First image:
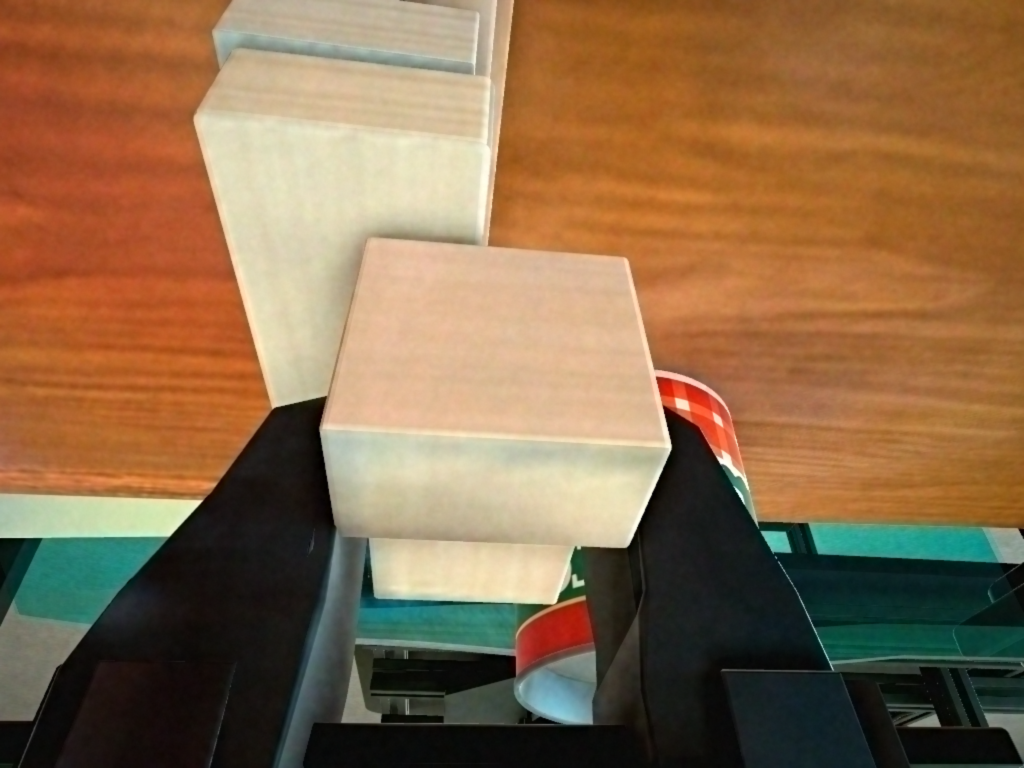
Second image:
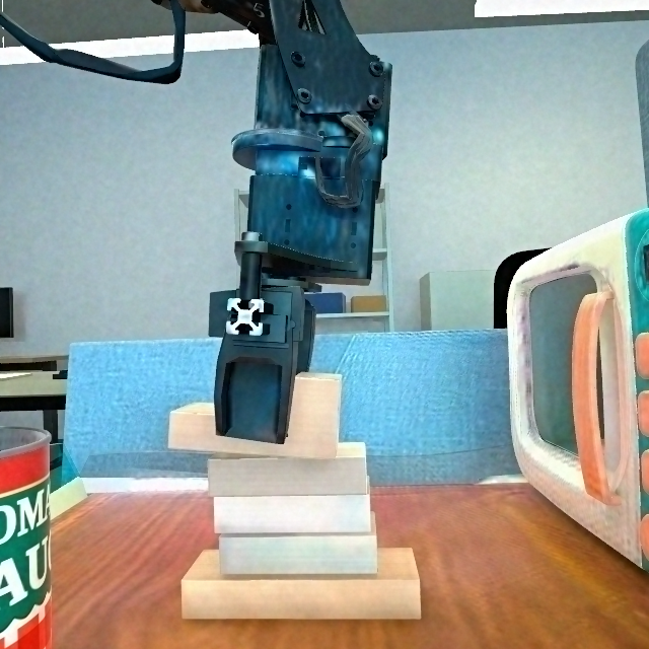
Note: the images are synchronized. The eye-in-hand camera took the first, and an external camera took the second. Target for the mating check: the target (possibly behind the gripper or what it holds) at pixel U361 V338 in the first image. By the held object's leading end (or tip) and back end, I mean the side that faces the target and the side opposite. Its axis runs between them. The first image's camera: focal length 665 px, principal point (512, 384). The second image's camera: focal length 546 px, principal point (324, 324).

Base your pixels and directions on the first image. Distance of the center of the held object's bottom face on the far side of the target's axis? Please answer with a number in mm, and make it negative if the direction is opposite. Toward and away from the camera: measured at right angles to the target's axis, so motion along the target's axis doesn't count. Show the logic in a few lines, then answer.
The first image: leading end at (480, 419), target at (361, 338)
The second image: leading end at (258, 446), target at (290, 449)
Let g be the gap along the axis, d the offset away from the first image's camera, and s the offset to the right in the first image
s ≈ 17.4 mm
In the first image it looks 8.2 mm out along the axis: 0.75 g + 0.66 d - 0.08 s = 8.2
In the second image it looks -12.2 mm across the axis (right is positive): -0.98 d - 0.18 s = -12.2
Solving: g = 4.6 mm, d = 9.3 mm
Answer: +9.3
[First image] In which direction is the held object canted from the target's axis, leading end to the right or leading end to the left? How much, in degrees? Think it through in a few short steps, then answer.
Leading end at (480, 419)
20 mm back along its center line: (477, 542)
If it were straight, that would be at (476, 549)
The difference has a component of 0.7 px to the left
At about 8.03 px/mm, that's 0.7 / 8.03 = 0.1 mm
Its back end leans asin(0.1 / 20) = 0° that way
Answer: 0°
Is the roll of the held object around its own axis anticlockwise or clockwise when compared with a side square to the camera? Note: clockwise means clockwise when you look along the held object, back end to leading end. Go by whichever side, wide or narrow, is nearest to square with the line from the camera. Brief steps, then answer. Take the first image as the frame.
Across its leading end, its midline runs from (376, 413) to (582, 425)
Square to the camera, that would run from (376, 417) to (582, 421)
So it's rolled about 3° clockwise
Answer: clockwise
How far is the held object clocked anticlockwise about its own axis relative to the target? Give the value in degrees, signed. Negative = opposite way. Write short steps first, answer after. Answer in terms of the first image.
Across its leading end, its midline runs from (376, 413) to (582, 425)
Matched to the target, that would run from (376, 413) to (581, 426)
So it's rolled about 1° anticlockwise
Answer: +1
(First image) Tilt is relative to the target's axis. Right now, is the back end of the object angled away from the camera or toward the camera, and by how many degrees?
Toward the camera, 5 degrees
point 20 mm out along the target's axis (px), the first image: (337, 465)
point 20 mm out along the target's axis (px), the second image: (289, 400)
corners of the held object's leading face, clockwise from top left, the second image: (167, 449), (192, 434), (338, 444), (335, 460)
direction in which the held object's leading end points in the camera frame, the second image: [-0.06, 1.00, -0.02]
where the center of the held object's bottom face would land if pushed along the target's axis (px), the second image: (258, 459)
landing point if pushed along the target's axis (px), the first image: (481, 393)
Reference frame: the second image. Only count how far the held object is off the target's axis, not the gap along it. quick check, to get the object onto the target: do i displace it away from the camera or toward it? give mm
away from the camera, 15.1 mm
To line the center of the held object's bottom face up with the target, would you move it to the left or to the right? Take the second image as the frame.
right
